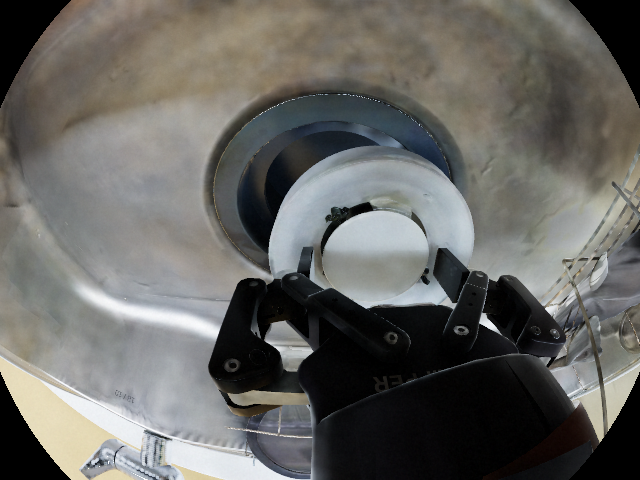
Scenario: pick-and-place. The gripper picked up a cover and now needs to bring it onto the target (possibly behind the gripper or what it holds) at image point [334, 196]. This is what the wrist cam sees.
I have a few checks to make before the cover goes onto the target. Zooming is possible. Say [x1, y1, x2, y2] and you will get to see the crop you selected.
[130, 10, 510, 390]
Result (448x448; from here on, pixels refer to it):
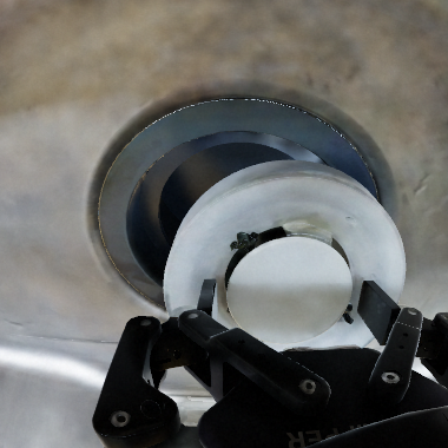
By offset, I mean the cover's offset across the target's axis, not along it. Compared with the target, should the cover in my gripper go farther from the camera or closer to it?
It should go closer to the camera.
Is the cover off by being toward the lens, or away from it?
Away from the lens, 11 mm.
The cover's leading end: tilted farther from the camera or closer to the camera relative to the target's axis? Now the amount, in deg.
farther, 15°
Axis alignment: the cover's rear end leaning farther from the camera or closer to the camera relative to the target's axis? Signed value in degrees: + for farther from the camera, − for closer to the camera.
-15
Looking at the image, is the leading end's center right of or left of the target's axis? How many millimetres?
right, 27 mm
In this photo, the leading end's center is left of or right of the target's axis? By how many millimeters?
right, 27 mm
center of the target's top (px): (240, 220)
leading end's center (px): (288, 279)
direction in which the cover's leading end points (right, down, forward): [0.03, -0.50, 0.86]
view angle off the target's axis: 36°
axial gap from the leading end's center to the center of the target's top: 52 mm
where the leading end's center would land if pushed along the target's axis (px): (278, 227)
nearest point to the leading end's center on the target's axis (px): (242, 271)
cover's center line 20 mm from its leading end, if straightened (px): (293, 305)
